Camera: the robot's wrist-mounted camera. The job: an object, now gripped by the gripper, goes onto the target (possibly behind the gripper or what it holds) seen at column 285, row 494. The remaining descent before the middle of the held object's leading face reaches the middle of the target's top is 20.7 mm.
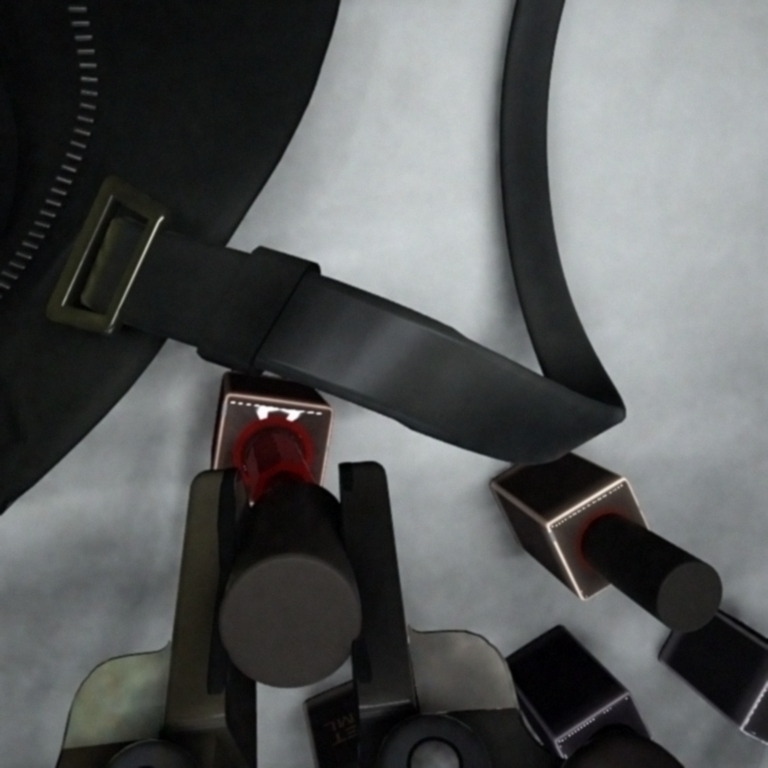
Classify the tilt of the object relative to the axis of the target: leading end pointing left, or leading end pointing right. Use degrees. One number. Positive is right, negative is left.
7

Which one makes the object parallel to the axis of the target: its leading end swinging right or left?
left

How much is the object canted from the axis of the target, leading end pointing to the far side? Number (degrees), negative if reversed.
3

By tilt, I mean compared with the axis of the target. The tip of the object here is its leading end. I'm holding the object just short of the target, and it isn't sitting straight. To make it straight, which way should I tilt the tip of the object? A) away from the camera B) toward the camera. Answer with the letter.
B
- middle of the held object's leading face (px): [296, 529]
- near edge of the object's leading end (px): [282, 482]
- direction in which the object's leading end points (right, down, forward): [-0.10, -0.12, 0.99]
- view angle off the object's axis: 18°
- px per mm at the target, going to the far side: 4.9
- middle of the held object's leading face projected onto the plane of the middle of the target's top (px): [285, 493]
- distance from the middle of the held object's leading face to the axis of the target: 0 mm
